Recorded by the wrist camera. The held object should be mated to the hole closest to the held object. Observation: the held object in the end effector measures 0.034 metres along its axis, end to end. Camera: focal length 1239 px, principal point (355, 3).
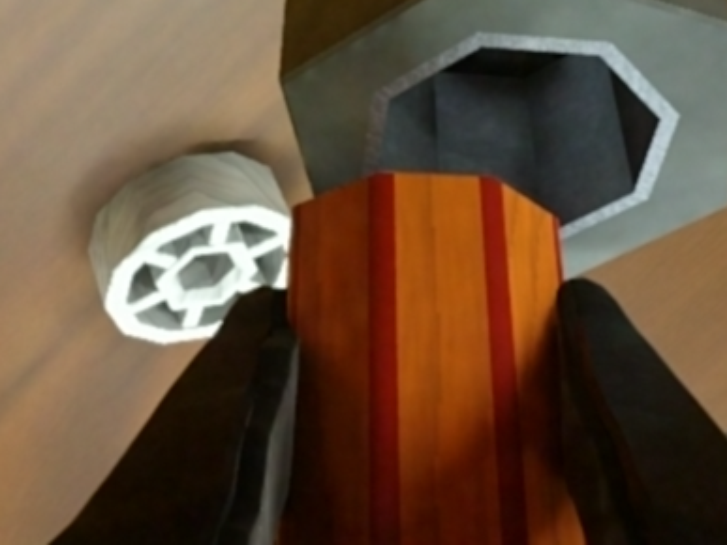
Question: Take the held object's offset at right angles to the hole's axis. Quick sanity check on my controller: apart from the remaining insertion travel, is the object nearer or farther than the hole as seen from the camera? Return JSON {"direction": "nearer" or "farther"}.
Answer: {"direction": "farther"}

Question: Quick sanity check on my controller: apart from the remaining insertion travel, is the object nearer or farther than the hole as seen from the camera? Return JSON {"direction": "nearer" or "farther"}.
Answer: {"direction": "farther"}

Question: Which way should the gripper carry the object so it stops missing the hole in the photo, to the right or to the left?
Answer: It should carry it to the right.

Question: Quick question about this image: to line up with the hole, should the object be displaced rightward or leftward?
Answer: It should be displaced rightward.

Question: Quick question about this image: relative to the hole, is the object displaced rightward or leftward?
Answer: It's displaced leftward.

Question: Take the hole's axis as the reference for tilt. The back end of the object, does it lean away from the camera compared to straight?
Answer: Yes

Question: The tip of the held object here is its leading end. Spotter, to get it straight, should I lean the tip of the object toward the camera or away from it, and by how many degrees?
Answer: Away from the camera, 13°

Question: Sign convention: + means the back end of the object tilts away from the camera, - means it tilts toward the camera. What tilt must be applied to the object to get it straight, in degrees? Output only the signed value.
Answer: -13
